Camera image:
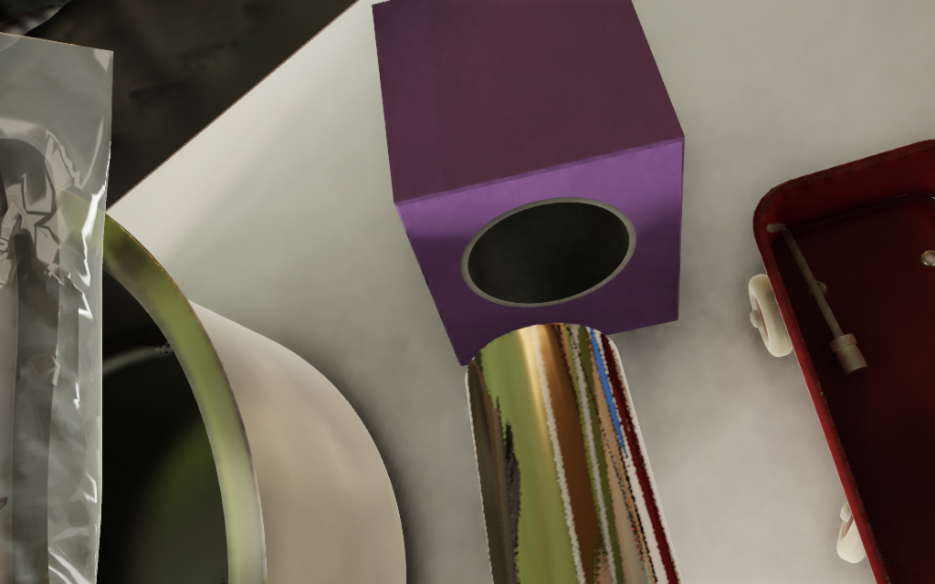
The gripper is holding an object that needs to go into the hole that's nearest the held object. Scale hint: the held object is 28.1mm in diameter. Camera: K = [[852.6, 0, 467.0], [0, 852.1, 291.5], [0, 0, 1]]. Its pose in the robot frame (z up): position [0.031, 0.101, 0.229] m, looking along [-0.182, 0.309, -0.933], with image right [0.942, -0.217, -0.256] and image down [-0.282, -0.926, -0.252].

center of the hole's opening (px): (548, 256)
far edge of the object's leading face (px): (551, 409)
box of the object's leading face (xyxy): [464, 321, 618, 412]
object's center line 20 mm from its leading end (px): (562, 468)
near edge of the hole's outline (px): (538, 205)
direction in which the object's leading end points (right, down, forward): [-0.11, -0.76, 0.64]
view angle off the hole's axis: 54 degrees
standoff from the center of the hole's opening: 2.42 cm
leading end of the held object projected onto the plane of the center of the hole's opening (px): (519, 263)

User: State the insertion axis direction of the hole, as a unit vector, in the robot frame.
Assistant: [0.00, 0.96, -0.29]

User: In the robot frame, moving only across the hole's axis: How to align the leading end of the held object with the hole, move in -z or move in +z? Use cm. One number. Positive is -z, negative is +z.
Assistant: 0.05

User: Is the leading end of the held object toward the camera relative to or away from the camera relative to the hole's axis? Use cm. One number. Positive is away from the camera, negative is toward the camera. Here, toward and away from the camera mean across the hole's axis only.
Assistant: 0.02

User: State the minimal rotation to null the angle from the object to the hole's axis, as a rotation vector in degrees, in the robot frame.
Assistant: [5, 0, -1]

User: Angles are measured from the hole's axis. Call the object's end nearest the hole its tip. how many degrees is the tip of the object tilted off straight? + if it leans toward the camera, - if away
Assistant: -5°

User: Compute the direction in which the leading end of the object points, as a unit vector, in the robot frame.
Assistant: [-0.01, 0.92, -0.38]

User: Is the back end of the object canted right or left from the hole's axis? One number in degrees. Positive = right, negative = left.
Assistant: 0

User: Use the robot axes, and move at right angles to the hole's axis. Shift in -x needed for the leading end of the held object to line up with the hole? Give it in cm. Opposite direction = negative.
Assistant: -0.59
